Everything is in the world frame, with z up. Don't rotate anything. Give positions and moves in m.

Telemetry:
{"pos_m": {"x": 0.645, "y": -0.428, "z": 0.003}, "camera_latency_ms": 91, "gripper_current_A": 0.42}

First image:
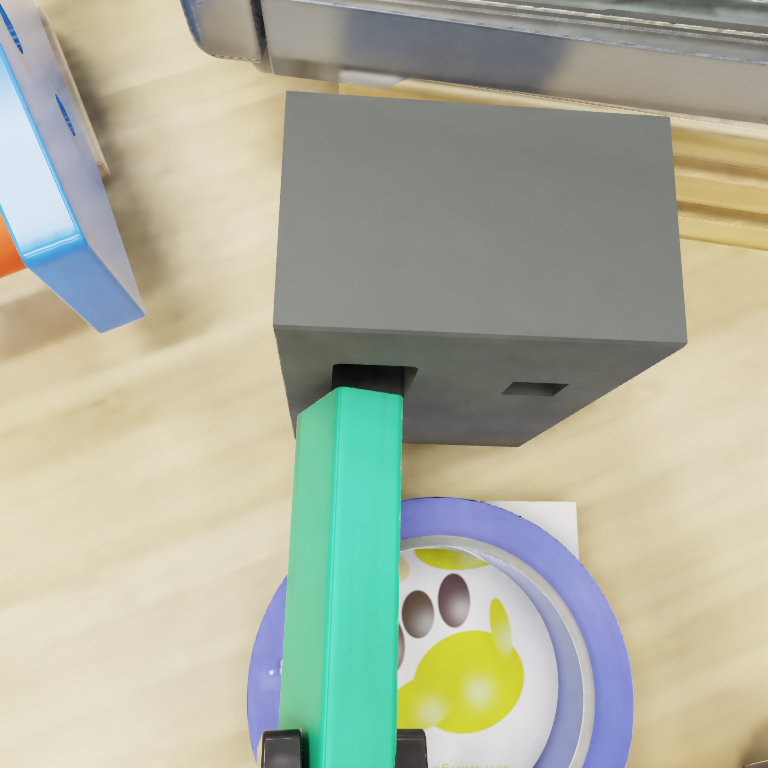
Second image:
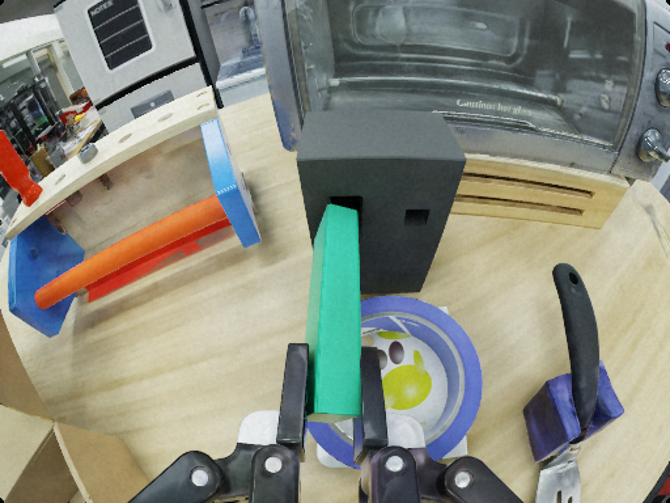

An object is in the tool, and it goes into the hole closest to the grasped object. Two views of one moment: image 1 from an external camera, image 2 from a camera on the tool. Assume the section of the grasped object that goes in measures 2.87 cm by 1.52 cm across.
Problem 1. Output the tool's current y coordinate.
-0.428
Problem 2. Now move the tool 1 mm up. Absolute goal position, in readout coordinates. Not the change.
{"x": 0.645, "y": -0.428, "z": 0.004}
